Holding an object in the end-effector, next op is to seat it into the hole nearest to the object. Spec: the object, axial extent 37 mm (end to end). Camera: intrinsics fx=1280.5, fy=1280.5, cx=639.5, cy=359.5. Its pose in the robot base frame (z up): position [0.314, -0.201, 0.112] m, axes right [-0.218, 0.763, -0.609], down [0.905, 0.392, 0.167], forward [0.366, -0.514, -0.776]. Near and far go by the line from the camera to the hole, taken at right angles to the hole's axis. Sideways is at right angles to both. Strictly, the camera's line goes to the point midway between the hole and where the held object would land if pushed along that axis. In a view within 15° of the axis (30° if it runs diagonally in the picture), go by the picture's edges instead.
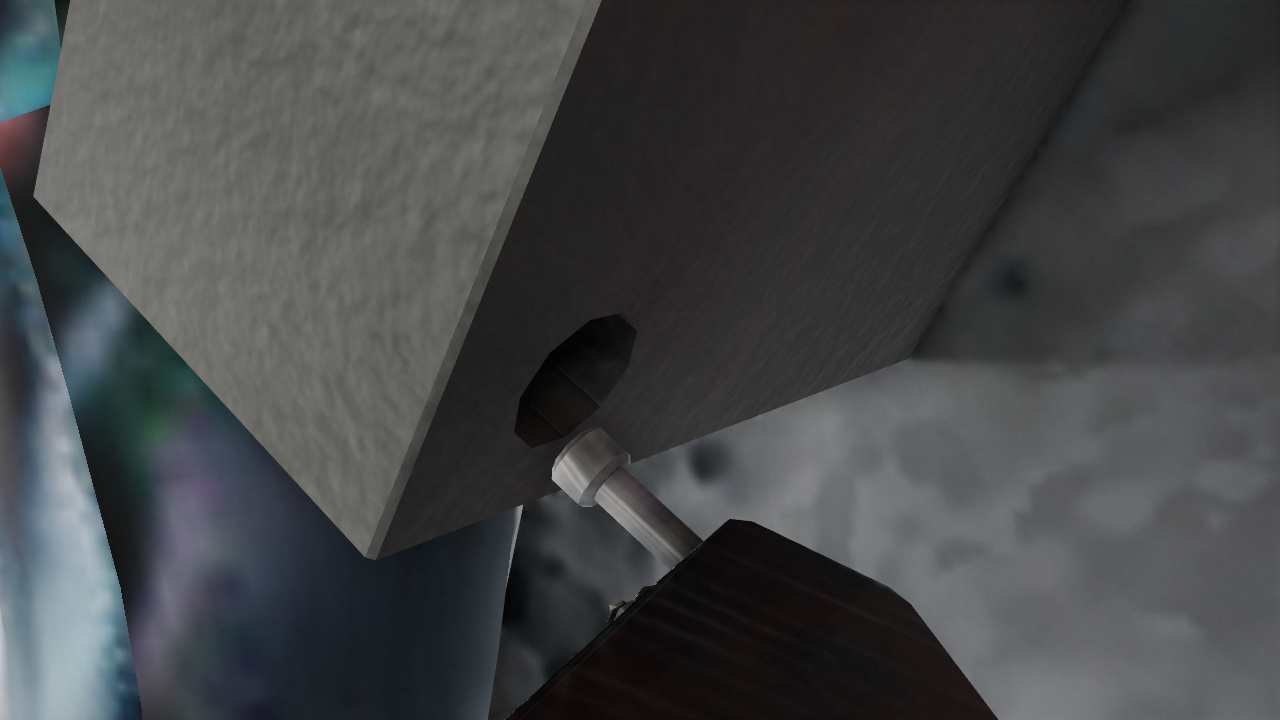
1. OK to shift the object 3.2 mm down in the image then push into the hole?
Not yet. That move goes the wrong way. Swing the object's back end 8° toward the camera, pivoting on its leading end. Shift the object 3.2 mm up in the image. Then slide it straight in.

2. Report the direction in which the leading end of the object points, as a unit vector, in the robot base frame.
[-0.31, -0.94, 0.11]

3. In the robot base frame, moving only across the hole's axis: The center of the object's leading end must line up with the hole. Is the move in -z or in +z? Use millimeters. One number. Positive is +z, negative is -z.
-2.0

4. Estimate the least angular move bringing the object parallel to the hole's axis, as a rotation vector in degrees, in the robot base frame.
[6, -2, 5]

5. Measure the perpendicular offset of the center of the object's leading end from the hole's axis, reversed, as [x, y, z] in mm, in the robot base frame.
[-2.4, 0.6, -2.0]

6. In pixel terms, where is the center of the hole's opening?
x=576, y=381

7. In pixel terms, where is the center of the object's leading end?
x=573, y=450

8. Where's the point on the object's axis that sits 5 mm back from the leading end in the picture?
x=634, y=507

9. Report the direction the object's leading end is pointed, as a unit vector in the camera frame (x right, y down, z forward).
[-0.72, -0.63, 0.28]

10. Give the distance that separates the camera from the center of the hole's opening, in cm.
7.6 cm

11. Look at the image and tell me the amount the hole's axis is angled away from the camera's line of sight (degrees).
64°

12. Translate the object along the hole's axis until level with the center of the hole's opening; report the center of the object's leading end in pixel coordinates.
x=539, y=419

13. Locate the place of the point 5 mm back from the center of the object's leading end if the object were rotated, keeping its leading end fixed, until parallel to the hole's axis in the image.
x=632, y=505

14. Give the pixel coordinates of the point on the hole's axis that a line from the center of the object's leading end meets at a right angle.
x=610, y=411
